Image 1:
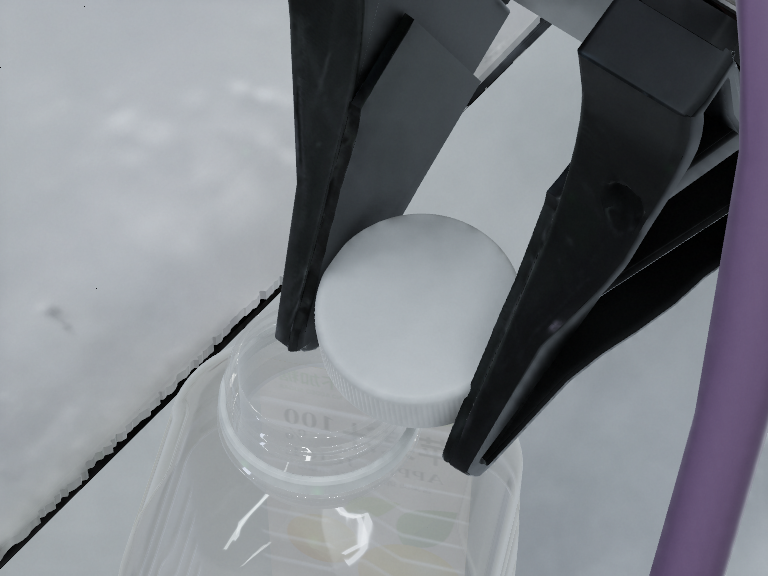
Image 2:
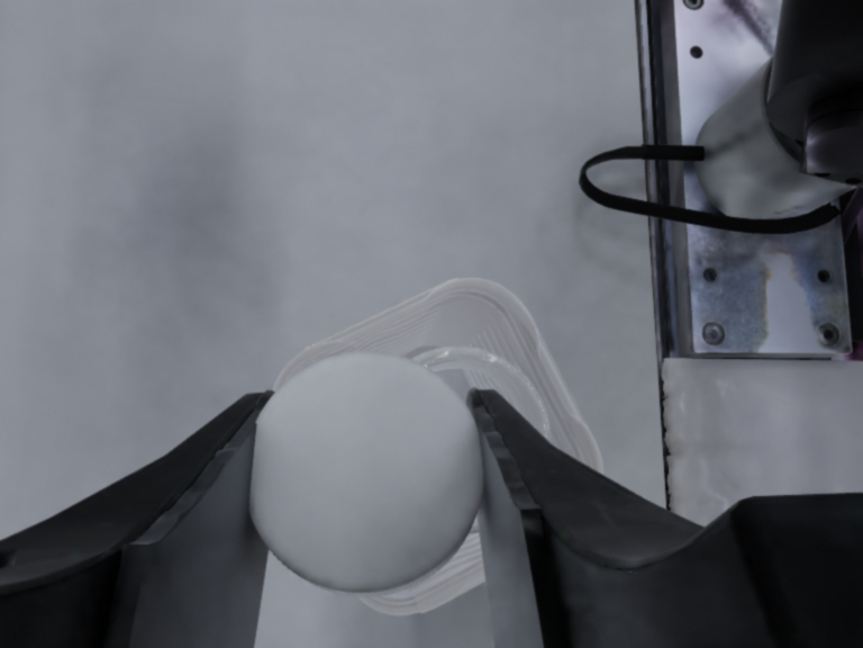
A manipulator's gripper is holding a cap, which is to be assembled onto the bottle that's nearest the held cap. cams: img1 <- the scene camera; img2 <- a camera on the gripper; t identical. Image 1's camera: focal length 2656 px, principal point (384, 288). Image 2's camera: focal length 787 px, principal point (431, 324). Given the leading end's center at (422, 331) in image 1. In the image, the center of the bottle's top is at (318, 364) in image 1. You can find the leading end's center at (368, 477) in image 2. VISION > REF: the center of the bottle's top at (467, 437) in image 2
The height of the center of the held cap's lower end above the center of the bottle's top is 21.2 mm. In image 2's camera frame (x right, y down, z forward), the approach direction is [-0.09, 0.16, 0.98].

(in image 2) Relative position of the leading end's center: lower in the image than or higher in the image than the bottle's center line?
lower
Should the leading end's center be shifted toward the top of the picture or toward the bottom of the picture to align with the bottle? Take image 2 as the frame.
up
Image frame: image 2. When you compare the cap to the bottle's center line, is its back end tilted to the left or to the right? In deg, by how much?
4 degrees left
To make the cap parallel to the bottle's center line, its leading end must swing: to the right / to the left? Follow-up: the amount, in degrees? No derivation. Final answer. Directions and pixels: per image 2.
4 degrees left
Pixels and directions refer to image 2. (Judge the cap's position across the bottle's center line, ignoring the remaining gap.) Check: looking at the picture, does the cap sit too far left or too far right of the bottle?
Too far left
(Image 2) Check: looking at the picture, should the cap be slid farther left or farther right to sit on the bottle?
Farther right
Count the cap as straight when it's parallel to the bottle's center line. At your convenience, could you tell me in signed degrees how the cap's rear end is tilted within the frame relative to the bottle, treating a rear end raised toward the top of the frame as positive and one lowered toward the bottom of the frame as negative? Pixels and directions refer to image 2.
+12°
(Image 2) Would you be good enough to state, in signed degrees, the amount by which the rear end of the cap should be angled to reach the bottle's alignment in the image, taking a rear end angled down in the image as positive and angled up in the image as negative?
+12°
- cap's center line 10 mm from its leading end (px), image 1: (419, 310)
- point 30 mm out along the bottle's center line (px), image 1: (315, 273)
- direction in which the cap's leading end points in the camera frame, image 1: [0.08, 0.41, 0.91]
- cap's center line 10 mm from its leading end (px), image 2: (364, 466)
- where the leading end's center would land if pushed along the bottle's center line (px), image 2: (367, 473)
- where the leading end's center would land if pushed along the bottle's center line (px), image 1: (420, 394)
